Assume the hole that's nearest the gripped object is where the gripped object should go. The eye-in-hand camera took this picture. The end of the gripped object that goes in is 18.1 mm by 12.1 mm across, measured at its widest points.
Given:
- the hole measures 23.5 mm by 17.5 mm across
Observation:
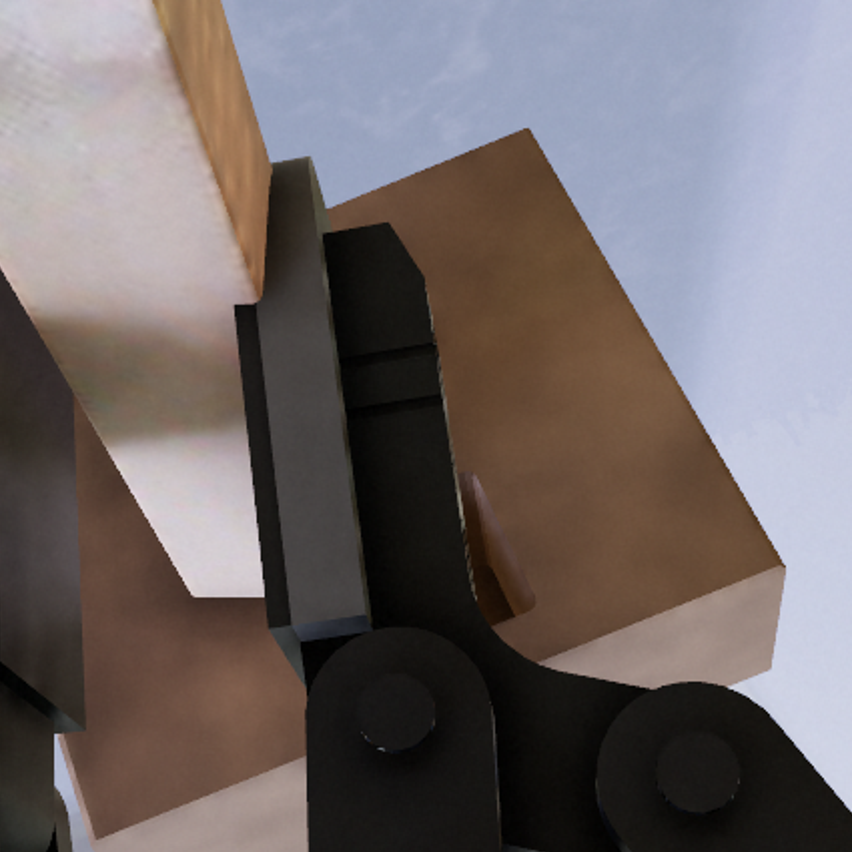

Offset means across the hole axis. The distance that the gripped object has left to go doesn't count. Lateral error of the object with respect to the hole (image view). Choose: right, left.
Left
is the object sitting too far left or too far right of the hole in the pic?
too far left
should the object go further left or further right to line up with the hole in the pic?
further right
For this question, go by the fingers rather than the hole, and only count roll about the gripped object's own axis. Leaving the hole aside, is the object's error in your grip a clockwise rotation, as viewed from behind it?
Yes
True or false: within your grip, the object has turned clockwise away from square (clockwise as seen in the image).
True
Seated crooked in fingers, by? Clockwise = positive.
+8°
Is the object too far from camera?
Yes
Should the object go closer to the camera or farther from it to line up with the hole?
Closer
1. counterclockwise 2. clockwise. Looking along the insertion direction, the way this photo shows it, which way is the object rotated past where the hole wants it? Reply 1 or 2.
2
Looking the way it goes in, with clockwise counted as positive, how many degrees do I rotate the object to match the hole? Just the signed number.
-24
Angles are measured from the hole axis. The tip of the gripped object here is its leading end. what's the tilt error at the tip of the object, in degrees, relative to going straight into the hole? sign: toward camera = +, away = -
-3°
